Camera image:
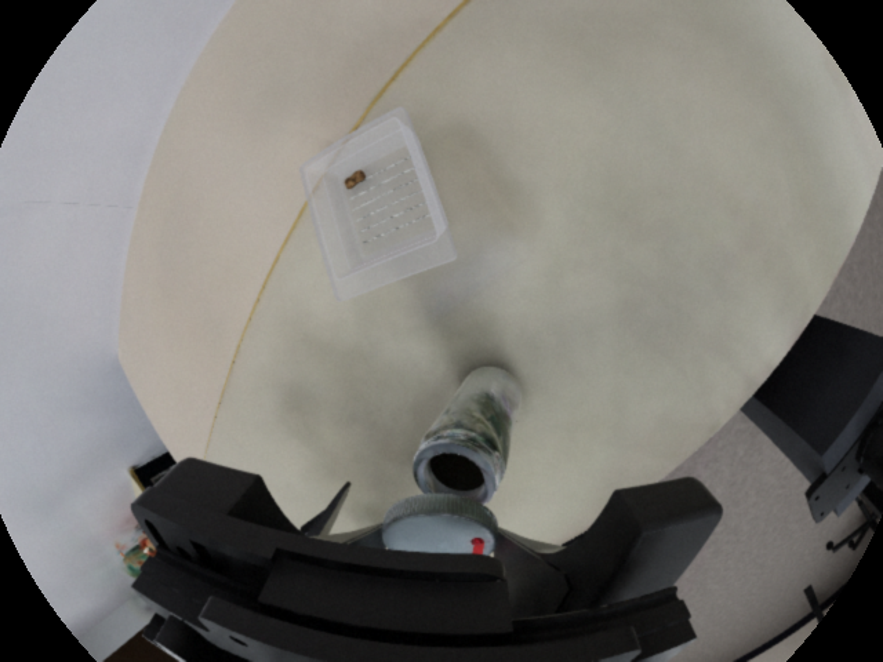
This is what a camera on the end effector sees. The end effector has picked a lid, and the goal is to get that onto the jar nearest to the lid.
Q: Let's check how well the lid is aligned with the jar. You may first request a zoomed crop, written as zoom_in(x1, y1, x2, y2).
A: zoom_in(330, 410, 540, 620)
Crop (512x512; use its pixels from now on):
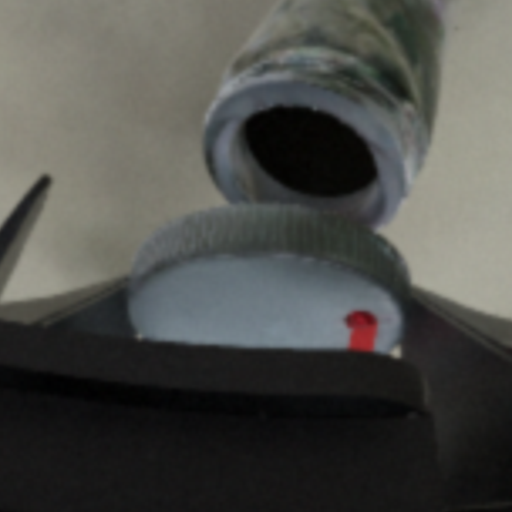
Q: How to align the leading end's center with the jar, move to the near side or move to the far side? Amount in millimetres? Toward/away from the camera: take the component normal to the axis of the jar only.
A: 8.7 mm to the near side
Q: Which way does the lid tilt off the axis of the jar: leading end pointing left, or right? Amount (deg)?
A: 17 deg left
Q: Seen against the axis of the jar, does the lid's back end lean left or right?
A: Right
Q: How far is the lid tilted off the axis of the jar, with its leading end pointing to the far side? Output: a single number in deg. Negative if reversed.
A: -6
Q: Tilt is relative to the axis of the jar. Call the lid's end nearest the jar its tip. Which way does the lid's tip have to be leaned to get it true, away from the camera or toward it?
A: Away
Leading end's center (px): (270, 282)
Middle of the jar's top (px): (301, 169)
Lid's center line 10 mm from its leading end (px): (267, 325)
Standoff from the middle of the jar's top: 25.3 mm
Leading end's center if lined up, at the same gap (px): (263, 247)
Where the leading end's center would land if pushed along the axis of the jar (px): (307, 203)
